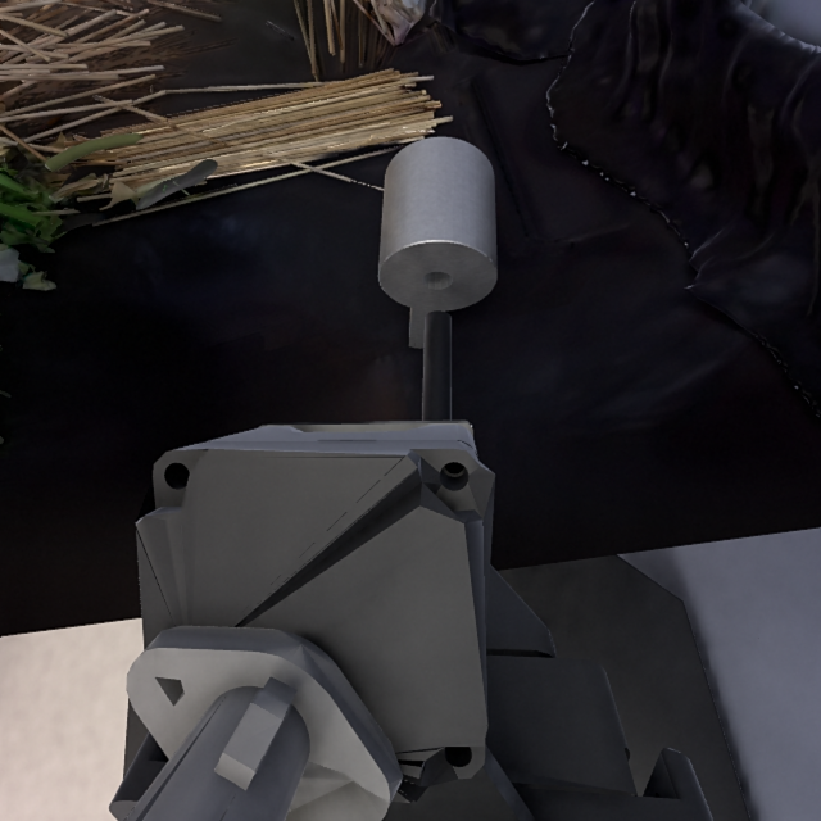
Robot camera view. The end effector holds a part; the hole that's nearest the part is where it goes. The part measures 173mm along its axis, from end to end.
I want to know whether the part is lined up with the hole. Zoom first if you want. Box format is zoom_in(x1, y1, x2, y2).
zoom_in(380, 250, 550, 420)
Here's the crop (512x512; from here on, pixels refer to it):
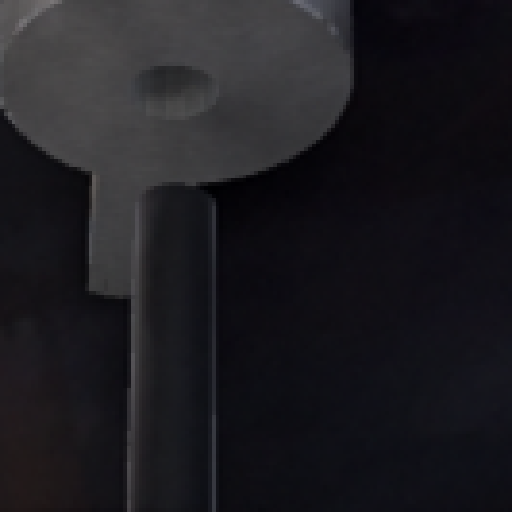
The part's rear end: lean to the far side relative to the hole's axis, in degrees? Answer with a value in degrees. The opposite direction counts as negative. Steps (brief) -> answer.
If it were straight, the part would be seen about 60° from end-on
It's seen about 56° from end-on
Its rear end leans 60 - 56 = 4° to the near side, so its leading end points to the far side
So: -4
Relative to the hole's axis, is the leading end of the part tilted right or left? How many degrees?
0°
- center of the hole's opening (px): (172, 92)
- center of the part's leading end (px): (174, 206)
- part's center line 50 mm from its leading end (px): (169, 508)
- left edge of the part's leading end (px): (135, 206)
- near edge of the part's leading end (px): (175, 182)
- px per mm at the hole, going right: 6.3
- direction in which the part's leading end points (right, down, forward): [0.04, -0.92, 0.38]
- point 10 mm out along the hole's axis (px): (171, 147)
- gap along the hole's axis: 20.4 mm
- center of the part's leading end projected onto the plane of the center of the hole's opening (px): (176, 92)
